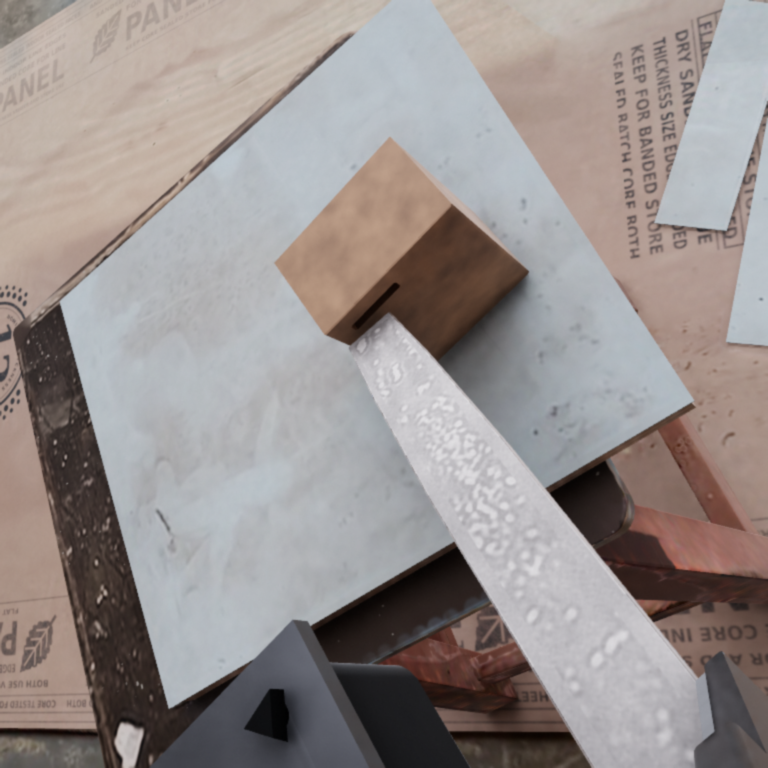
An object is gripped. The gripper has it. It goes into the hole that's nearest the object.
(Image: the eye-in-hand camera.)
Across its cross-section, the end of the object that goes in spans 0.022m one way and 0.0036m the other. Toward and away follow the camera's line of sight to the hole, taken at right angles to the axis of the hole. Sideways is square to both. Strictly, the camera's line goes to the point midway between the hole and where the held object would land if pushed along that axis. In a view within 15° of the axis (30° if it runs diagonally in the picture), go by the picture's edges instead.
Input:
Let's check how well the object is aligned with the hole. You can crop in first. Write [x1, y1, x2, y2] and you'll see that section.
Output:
[270, 250, 580, 560]
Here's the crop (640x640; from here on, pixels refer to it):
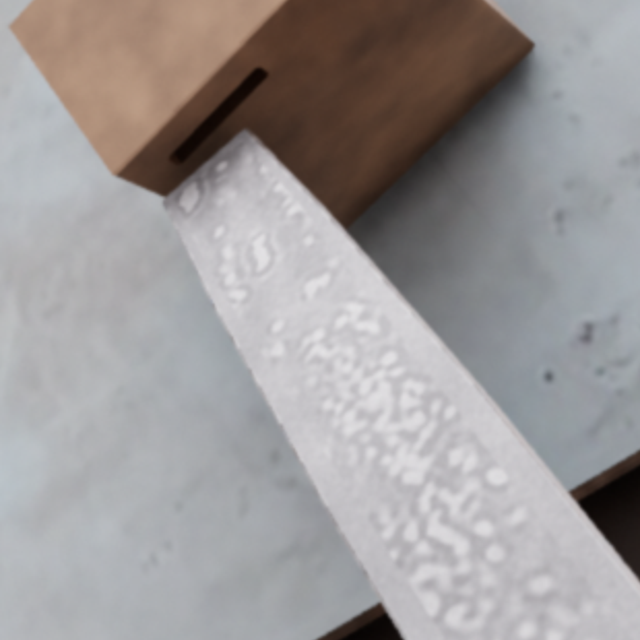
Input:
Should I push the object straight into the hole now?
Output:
Not yet. Tilt the object's back end 21 degrees further from the camera, pivoting on its leading end. Roll it 9 degrees anticlockwise, as seen from its back end. Shift the object 7 mm to the right and 4 mm nearer to the camera. Then slide it straight in.
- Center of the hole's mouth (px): x=217, y=116
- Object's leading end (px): x=208, y=169
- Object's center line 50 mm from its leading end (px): x=325, y=334
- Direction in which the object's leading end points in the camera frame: [-0.36, -0.54, 0.76]
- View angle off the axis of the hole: 56 degrees
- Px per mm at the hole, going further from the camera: 3.3
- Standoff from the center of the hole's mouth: 5 mm
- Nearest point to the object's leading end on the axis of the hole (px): x=232, y=135
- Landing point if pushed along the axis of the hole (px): x=194, y=150
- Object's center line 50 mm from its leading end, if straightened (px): x=369, y=386
